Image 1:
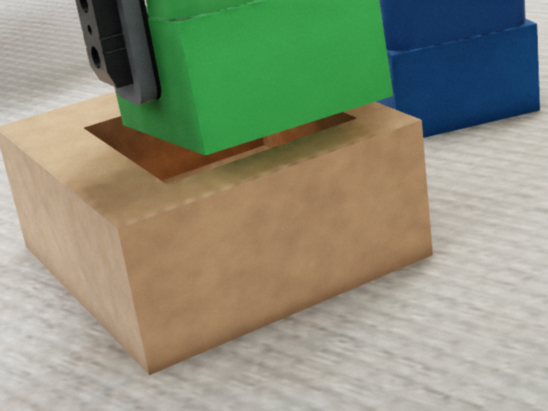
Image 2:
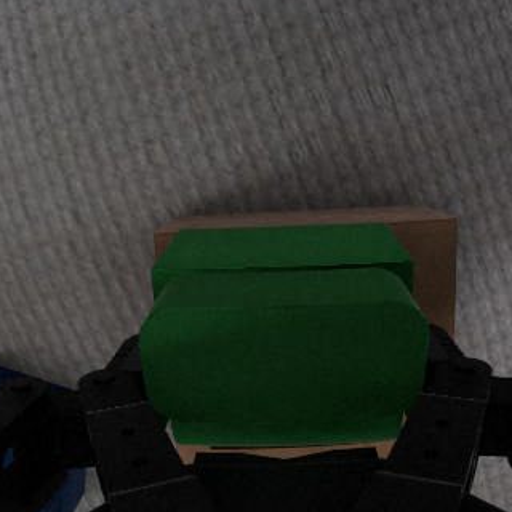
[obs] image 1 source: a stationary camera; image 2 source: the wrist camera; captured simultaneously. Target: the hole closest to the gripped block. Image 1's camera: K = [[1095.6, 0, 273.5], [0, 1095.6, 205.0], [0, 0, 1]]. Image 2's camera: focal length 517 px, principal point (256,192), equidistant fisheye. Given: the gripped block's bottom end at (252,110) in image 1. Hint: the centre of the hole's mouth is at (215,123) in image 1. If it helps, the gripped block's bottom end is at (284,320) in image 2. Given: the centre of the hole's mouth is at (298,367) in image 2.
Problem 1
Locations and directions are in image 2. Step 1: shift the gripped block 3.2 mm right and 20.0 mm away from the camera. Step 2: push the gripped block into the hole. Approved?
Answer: No. Swing the gripped block's rear end 7 degrees toward the camera, pivoting on its leading end. Then make that move, and slide it straight in.
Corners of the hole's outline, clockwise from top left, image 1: (82,127), (253,74), (357,118), (166,184)
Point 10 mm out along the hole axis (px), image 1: (210,94)
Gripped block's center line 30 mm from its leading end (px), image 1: (234,14)
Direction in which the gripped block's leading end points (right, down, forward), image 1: [0.18, 0.93, 0.31]
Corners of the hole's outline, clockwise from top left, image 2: (195,278), (394,268), (390,440), (210,449)
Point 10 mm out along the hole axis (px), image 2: (300,379)
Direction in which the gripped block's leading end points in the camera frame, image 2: [0.05, -0.19, 0.98]
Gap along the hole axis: 7.9 mm
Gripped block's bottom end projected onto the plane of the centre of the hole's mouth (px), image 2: (284,313)
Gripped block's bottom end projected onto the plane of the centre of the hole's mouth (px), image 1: (256,134)
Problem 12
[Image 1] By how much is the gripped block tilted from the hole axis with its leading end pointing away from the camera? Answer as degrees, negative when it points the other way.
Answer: -7
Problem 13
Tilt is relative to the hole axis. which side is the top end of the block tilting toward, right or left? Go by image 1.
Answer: left
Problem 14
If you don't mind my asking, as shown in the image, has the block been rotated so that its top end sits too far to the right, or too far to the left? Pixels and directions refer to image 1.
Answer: Its top end sits 2° too far to the left.
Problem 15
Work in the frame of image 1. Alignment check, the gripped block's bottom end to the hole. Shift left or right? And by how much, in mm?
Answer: Left, 12.3 mm
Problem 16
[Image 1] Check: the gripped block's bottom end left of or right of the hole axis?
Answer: Right
